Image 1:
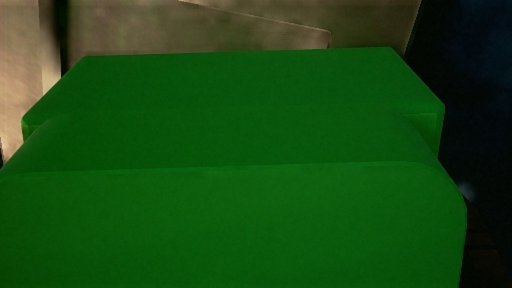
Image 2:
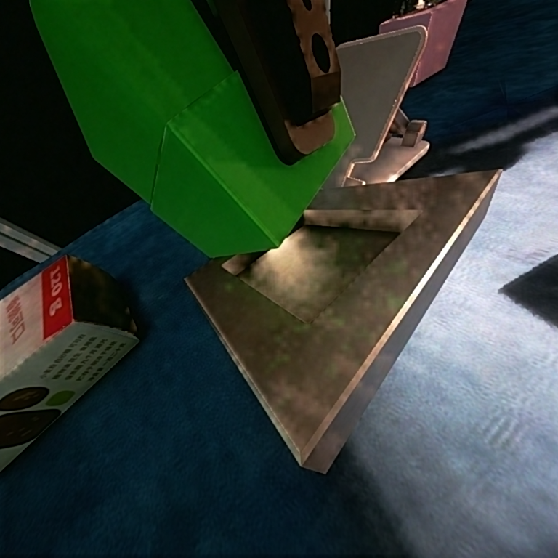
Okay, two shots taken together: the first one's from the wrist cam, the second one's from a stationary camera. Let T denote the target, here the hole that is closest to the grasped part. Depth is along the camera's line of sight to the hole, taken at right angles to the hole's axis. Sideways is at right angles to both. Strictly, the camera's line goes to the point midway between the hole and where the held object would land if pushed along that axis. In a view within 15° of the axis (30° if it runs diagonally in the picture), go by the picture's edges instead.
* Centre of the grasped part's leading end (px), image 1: (235, 183)
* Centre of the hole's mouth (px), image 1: (169, 119)
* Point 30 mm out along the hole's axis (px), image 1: (128, 198)
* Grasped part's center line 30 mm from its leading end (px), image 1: (232, 259)
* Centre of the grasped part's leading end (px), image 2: (270, 208)
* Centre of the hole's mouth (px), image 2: (303, 243)
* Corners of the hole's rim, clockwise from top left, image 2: (220, 265), (298, 209), (423, 209), (316, 330)
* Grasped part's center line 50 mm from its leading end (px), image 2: (179, 93)
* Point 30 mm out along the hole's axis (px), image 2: (280, 172)
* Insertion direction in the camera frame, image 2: [0.36, 0.73, 0.59]
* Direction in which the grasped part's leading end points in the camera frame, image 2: [0.61, 0.59, 0.53]
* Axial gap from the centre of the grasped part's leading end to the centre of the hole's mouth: 15.1 mm
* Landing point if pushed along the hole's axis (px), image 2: (281, 235)
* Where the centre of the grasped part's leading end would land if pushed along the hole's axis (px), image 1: (247, 145)
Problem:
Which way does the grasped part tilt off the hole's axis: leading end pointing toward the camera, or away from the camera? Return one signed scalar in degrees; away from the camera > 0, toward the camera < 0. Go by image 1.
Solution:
+16
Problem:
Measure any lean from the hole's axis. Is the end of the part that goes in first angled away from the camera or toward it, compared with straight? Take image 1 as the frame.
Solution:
away
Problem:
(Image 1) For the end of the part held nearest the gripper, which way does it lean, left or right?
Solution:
right
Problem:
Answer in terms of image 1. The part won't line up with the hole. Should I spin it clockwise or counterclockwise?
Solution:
Spin it 10° clockwise.
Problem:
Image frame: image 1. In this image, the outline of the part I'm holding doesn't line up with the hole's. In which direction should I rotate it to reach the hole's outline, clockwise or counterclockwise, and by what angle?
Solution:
Clockwise, 10°.
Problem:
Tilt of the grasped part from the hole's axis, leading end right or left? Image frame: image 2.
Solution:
Right
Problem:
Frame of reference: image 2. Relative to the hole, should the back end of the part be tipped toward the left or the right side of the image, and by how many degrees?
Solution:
Toward the right side, 17 degrees
